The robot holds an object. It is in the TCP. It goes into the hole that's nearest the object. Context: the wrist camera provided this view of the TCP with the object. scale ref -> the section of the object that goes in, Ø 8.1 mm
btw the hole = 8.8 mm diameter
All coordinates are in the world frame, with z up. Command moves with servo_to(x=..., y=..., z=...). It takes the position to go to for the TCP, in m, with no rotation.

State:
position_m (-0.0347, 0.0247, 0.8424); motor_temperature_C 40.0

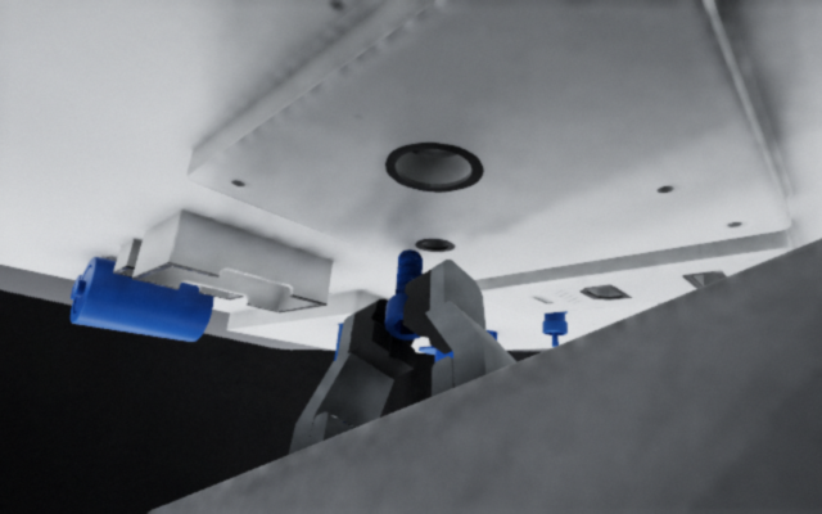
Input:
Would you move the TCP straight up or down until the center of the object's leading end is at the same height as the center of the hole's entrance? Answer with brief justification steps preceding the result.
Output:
Now at (-0.0347, 0.0247, 0.8424)
Move by (0.0000, 0.0000, -0.0038)
x: -0.0347 + 0.0000 = -0.0347
y: 0.0247 + 0.0000 = 0.0247
z: 0.8424 - 0.0038 = 0.8386
=> servo_to(x=-0.0347, y=0.0247, z=0.8386)
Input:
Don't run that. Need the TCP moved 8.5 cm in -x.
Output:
servo_to(x=-0.1197, y=0.0247, z=0.8424)
